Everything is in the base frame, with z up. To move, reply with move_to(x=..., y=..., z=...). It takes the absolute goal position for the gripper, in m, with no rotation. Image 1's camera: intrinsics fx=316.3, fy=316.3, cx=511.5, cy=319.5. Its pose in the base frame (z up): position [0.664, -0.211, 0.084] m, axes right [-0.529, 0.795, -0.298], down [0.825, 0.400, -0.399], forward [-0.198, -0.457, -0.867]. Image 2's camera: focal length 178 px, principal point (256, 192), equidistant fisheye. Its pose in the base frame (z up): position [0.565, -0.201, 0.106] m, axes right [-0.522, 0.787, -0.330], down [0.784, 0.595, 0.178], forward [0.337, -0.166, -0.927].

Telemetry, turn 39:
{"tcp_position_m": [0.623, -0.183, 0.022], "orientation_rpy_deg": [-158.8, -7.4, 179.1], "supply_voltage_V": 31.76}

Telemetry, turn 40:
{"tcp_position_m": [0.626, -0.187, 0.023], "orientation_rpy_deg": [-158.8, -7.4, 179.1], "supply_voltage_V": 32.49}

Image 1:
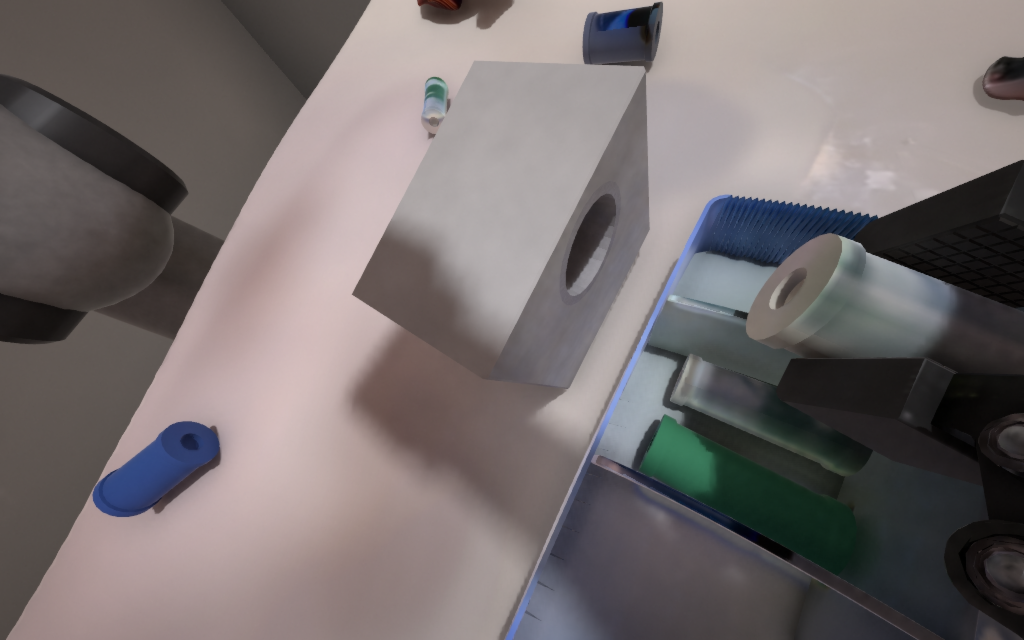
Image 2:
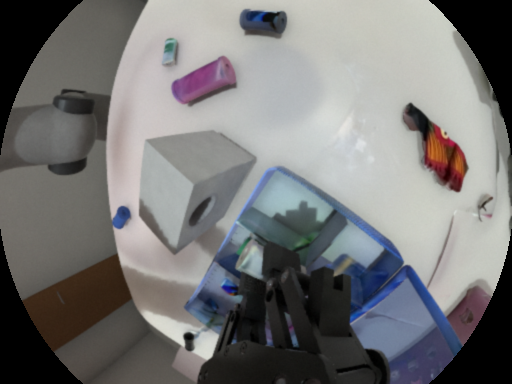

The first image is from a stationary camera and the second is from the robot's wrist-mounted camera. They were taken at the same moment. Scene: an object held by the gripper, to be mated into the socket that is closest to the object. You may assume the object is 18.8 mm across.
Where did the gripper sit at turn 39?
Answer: [0.623, -0.183, 0.022]
